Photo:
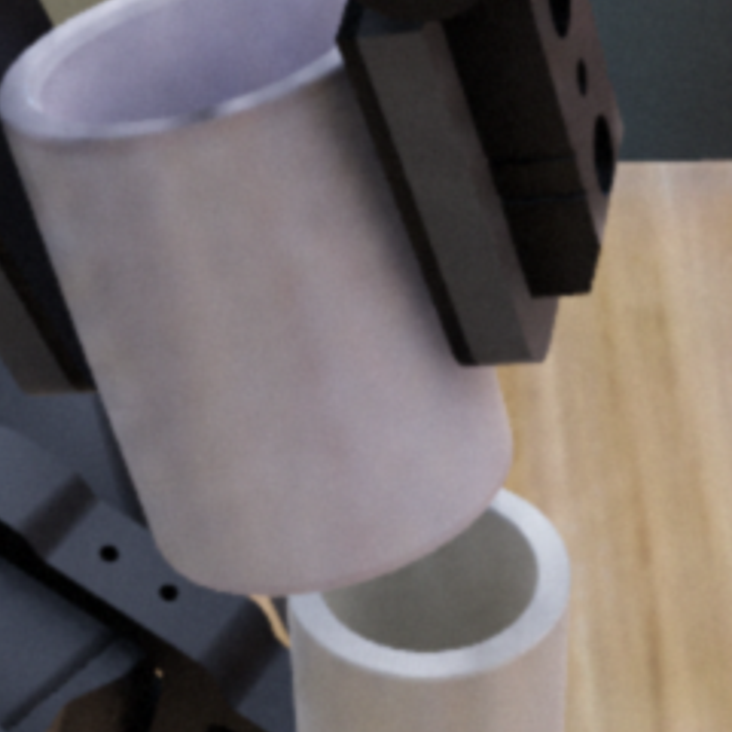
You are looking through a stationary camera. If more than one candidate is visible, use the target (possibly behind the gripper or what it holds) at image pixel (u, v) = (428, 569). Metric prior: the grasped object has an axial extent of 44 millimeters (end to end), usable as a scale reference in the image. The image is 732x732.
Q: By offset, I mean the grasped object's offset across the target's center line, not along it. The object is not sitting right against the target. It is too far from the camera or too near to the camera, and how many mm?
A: Too far from the camera, by 2.0 mm.
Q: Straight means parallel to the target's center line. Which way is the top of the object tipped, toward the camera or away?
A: away
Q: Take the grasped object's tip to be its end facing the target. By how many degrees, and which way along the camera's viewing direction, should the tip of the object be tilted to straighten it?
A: 11° away from the camera
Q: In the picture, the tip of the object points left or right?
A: right
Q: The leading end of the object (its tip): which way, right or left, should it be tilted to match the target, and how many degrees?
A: Left, 13°
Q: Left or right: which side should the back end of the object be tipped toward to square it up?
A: Right
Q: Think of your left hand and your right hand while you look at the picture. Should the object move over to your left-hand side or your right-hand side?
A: It should move over to the right-hand side.
